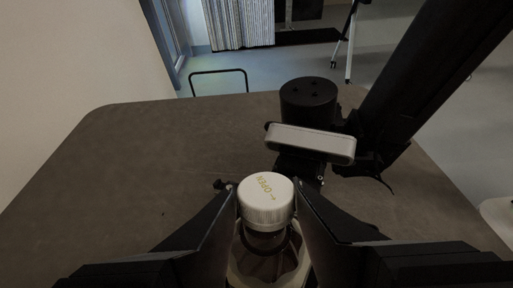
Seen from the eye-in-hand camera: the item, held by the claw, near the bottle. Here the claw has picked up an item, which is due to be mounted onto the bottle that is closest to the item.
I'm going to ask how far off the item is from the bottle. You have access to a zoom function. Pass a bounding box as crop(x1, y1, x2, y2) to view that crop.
crop(220, 160, 320, 260)
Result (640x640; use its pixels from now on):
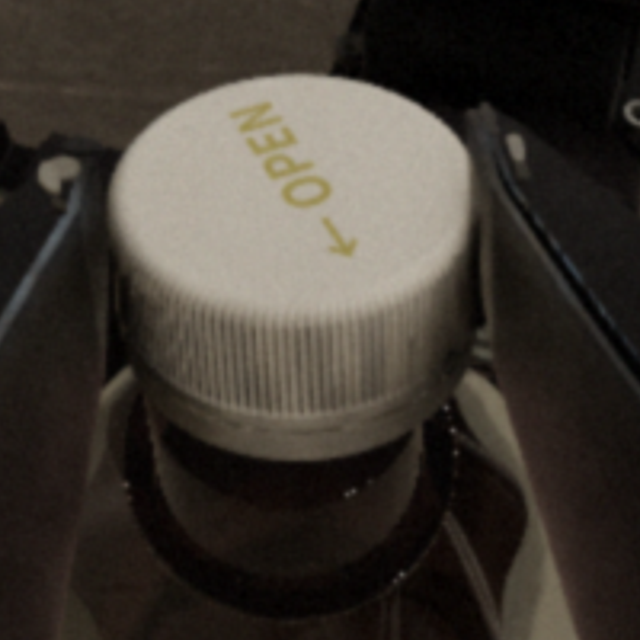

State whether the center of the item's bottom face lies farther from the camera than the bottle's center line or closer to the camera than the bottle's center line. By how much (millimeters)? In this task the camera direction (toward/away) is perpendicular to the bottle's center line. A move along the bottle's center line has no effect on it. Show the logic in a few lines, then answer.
Lower end at (299, 316), bottle at (283, 369)
Gap along the axis ≈ 5.5 mm
Pushed straight on, it lands at (300, 349)
Its miss has a component of 18.8 px farther from the camera
Scale that way ≈ 10.54 px/mm
Offset = 18.8 / 10.54 = 1.8 mm
So: Farther, 1.8 mm

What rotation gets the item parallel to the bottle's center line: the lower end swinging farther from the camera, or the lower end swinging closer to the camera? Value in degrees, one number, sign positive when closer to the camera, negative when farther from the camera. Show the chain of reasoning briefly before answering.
If it were straight, the item would be seen about 31° from end-on
It's seen about 45° from end-on
Its tail end leans 45 - 31 = 14° farther from the camera, so its lower end points closer to the camera
So: -14

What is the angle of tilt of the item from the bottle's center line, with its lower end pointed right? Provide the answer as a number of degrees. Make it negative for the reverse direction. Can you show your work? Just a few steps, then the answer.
Lower end at (299, 316)
10 mm back along its center line: (294, 227)
If it were straight, that would be at (296, 250)
The difference has a component of 0.7 px left
At about 12.35 px/mm, that's 0.7 / 12.35 = 0.1 mm
Its tail end leans asin(0.1 / 10) = 1° that way, so its lower end points right
So: 1
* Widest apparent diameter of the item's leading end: 353 px
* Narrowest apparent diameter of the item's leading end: 263 px
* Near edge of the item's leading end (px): (307, 463)
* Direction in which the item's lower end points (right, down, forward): [0.06, 0.87, 0.48]
